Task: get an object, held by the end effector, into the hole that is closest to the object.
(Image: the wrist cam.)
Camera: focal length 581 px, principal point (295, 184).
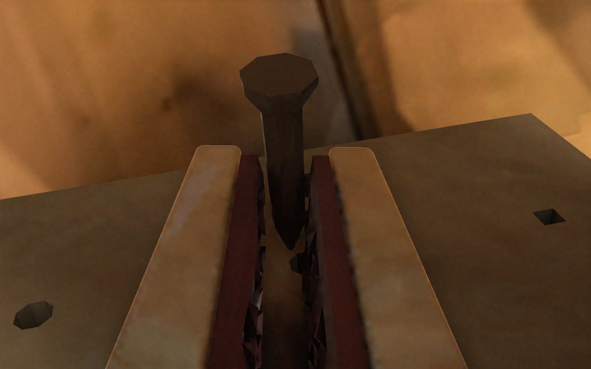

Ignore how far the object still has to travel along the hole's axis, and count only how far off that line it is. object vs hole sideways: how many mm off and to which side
2.1 mm, left

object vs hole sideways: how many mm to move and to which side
2.1 mm, right

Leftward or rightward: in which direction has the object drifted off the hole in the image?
Leftward

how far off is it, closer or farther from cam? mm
closer, 0.7 mm

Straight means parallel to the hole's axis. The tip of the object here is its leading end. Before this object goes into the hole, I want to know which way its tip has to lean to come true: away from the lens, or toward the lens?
Toward the lens

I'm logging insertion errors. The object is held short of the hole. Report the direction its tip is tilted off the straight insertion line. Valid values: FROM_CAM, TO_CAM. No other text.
FROM_CAM

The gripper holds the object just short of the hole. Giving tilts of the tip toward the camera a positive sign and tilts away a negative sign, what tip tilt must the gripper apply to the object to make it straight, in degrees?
+10°
